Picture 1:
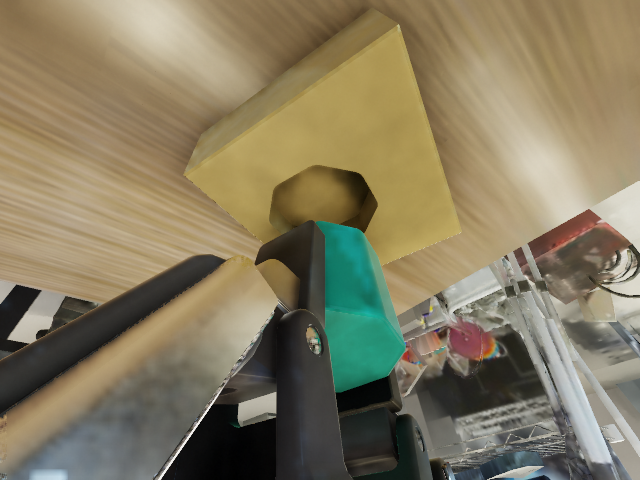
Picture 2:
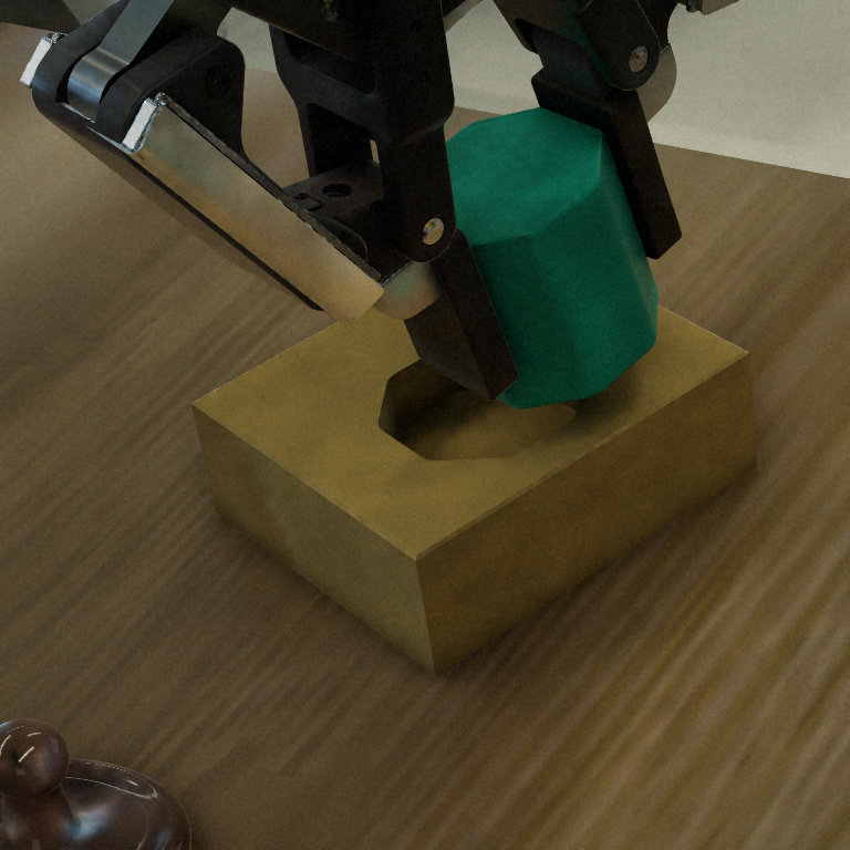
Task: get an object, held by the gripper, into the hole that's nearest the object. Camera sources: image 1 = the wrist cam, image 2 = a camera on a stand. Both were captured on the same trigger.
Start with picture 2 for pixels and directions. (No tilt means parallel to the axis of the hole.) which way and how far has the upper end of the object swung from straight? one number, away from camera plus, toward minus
-6°
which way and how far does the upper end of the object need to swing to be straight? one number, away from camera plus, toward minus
+6°
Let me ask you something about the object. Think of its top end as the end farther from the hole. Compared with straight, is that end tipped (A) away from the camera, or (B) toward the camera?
B
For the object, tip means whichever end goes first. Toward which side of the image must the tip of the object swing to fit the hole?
Left
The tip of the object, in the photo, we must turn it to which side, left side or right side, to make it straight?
left
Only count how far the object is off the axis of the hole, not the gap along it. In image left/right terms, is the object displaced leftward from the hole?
No
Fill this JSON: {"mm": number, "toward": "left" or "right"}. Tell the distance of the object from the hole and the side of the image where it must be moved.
{"mm": 17.2, "toward": "left"}
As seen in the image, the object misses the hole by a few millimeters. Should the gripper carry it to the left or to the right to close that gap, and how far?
To the left, 17.2 mm
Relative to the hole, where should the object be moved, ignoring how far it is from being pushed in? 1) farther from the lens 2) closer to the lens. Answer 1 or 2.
2
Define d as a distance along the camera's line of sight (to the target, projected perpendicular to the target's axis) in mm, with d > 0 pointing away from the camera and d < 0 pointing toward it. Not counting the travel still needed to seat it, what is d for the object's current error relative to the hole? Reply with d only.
2.3
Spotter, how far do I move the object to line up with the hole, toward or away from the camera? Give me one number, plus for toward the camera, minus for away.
+2.3 mm
